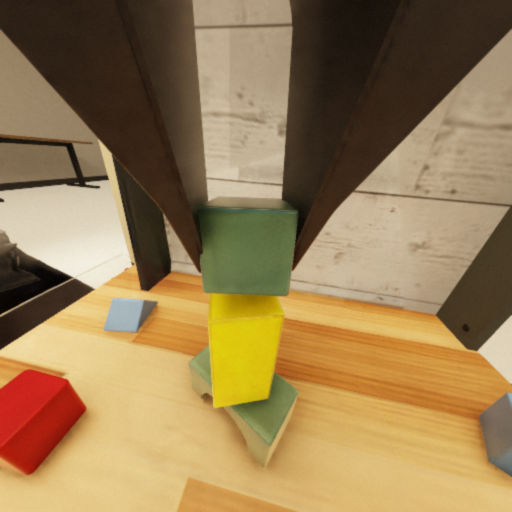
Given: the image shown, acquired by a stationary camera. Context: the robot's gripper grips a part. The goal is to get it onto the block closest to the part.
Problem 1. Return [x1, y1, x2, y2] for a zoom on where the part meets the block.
[140, 190, 360, 410]
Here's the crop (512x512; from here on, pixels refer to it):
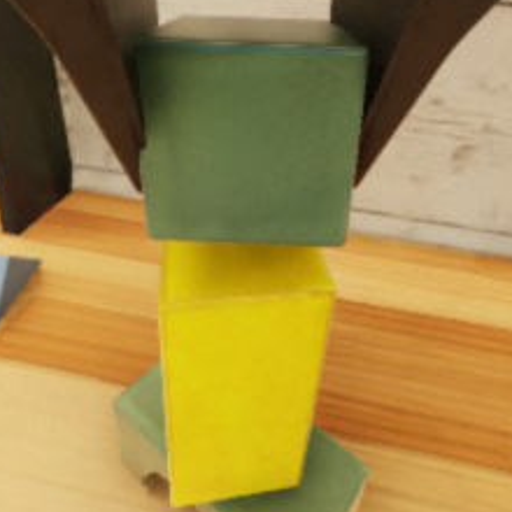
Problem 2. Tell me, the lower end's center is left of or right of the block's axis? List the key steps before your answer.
Lower end at [251, 198], block at [240, 238]
Gap along the axis ≈ 8.8 mm
Pushed straight on, it lands at [249, 238]
Its miss has a component of 9.2 px right
Scale that way ≈ 5.44 px/mm
Offset = 9.2 / 5.44 = 1.7 mm
=> right
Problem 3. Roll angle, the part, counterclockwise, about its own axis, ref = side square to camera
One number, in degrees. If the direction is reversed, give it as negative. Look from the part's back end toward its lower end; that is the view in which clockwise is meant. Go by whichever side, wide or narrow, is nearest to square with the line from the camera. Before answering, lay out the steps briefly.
Across its lower end, its midline runs from [168, 195] to [335, 202]
Square to the camera, that would run from [167, 197] to [335, 199]
So it's rolled about 3° clockwise
=> -3
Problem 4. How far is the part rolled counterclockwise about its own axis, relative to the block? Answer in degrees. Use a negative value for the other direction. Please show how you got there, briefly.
Across its lower end, its midline runs from [168, 195] to [335, 202]
Matched to the block, that would run from [166, 203] to [331, 193]
So it's rolled about 12° clockwise
=> -12
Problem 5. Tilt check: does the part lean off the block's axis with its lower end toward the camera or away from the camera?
toward
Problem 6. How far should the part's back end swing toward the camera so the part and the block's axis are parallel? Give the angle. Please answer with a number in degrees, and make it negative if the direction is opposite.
5
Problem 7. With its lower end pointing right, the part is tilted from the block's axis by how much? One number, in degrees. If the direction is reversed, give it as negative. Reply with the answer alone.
2
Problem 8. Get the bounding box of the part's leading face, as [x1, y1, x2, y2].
[144, 161, 347, 251]
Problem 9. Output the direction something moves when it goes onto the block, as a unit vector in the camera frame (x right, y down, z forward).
[-0.07, 0.88, 0.46]
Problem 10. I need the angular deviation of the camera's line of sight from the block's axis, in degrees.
51 degrees
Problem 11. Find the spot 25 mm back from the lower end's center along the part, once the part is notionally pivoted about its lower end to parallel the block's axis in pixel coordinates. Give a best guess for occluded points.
[259, 57]
